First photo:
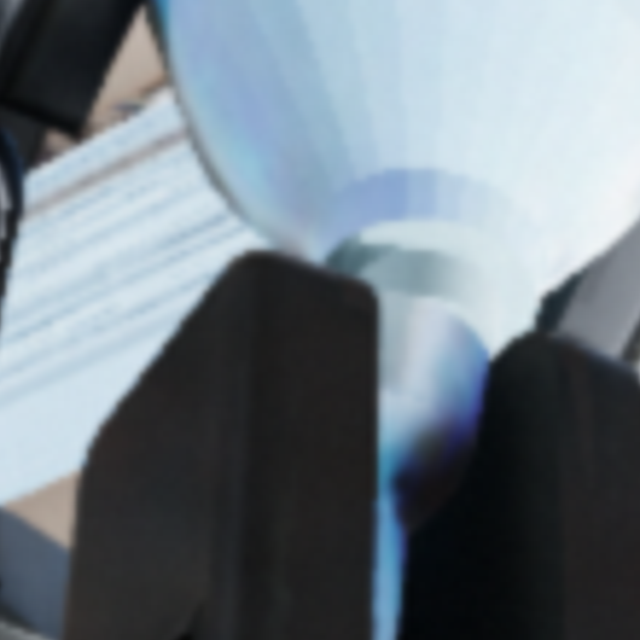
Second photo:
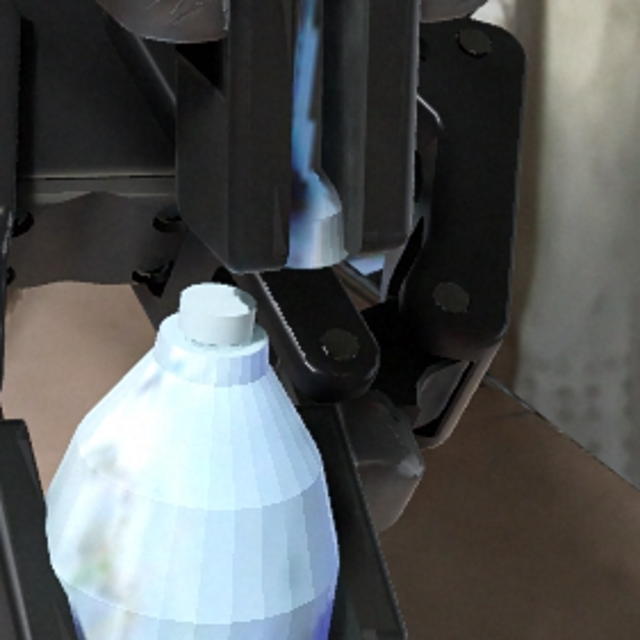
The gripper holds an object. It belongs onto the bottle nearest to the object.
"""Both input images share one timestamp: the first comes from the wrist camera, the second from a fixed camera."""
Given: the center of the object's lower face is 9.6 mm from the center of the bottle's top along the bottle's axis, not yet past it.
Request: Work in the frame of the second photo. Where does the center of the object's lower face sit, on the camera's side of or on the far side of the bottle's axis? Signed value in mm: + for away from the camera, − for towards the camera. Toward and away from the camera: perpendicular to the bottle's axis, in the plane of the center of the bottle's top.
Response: -3.2

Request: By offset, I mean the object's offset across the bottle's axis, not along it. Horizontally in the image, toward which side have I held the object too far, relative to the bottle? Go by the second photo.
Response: The right.

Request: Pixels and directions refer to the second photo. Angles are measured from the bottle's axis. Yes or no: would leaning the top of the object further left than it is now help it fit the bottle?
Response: no

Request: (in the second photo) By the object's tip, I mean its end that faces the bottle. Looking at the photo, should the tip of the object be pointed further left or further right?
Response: It should be pointed further left.

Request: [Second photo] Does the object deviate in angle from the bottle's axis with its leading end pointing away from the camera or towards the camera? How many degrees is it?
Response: 2 deg towards
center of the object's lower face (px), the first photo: [366, 372]
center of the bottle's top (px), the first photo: [421, 353]
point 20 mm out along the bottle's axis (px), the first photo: [402, 634]
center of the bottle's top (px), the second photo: [218, 299]
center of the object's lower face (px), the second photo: [295, 246]
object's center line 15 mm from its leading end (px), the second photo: [304, 125]
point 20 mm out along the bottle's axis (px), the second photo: [239, 144]
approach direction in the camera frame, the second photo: [-0.14, 0.90, 0.40]
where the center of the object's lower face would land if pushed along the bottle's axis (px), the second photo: [284, 320]
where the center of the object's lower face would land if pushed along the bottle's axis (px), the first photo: [377, 245]
